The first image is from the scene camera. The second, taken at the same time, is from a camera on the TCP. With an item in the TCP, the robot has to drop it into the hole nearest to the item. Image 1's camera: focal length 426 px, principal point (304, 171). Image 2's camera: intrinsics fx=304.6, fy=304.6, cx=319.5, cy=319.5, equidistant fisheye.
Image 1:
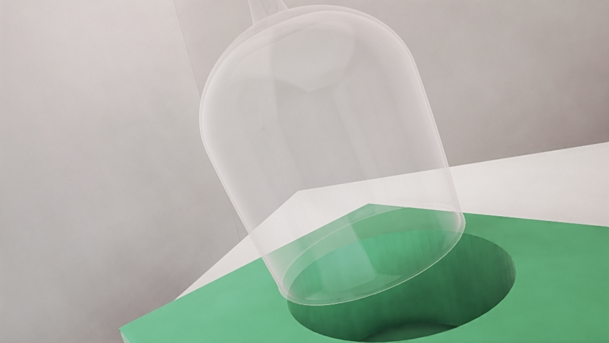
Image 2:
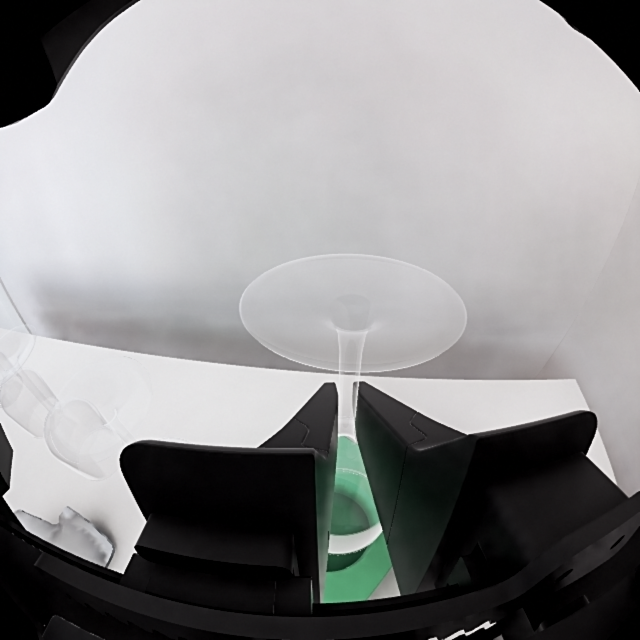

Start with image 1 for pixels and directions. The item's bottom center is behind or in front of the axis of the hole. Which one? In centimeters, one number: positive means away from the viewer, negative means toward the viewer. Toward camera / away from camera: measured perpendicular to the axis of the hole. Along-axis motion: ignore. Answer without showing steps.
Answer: +0.7
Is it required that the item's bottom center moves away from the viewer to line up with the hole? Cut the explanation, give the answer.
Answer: no
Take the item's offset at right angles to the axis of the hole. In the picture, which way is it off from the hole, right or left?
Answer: left
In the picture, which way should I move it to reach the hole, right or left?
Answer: right
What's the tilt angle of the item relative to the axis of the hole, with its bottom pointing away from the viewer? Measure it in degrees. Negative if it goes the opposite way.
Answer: -1
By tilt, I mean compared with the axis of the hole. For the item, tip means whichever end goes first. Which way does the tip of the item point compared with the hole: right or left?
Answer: Right
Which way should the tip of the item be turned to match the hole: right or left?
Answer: Left
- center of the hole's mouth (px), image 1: (394, 273)
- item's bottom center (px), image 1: (368, 248)
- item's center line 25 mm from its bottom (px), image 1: (334, 167)
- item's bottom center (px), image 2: (338, 510)
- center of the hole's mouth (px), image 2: (327, 522)
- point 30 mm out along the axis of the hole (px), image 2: (328, 512)
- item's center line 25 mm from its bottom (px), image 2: (340, 492)
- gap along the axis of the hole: 0.5 cm
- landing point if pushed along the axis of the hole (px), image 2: (337, 512)
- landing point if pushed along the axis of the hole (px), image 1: (372, 266)
